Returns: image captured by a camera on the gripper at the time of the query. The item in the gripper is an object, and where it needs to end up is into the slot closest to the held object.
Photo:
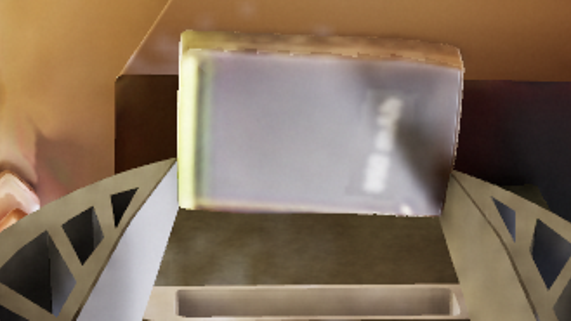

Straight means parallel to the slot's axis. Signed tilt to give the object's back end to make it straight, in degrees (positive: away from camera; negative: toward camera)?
+7°
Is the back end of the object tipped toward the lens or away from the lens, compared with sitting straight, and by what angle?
Toward the lens, 7°
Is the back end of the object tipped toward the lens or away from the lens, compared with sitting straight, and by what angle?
Toward the lens, 7°
